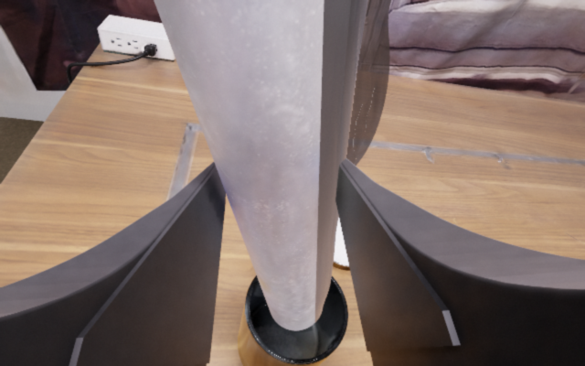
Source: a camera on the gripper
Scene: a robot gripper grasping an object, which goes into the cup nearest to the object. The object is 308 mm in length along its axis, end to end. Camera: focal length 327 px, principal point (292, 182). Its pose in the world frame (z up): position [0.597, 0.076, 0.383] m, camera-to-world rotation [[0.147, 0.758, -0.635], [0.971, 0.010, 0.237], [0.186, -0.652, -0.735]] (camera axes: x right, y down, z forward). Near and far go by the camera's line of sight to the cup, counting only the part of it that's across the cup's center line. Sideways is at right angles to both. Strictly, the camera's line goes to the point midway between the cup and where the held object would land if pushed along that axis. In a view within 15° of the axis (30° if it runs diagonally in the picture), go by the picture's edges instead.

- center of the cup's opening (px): (298, 305)
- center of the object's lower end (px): (296, 302)
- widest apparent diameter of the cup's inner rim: 101 px
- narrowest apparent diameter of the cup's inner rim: 93 px
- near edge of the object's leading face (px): (283, 328)
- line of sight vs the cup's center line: 23.9°
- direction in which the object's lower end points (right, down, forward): [0.04, 0.59, 0.80]
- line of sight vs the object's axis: 16.6°
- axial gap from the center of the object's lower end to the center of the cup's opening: 11 mm
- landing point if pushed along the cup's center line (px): (293, 306)
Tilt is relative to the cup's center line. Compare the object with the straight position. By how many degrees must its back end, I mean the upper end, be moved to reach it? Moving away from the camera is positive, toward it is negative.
+10.7°
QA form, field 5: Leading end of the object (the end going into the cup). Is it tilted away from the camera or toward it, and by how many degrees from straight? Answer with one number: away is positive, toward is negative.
10.7°
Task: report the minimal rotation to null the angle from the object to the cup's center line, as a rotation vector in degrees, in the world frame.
[-14, -3, 0]
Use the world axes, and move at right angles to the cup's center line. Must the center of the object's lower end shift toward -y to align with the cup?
no
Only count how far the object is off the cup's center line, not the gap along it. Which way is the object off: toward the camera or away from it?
Toward the camera, 3 mm.
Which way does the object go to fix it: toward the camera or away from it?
Away from the camera, 3 mm.
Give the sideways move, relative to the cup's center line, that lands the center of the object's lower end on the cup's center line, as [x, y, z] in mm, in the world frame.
[-1.0, 4.1, 0.0]
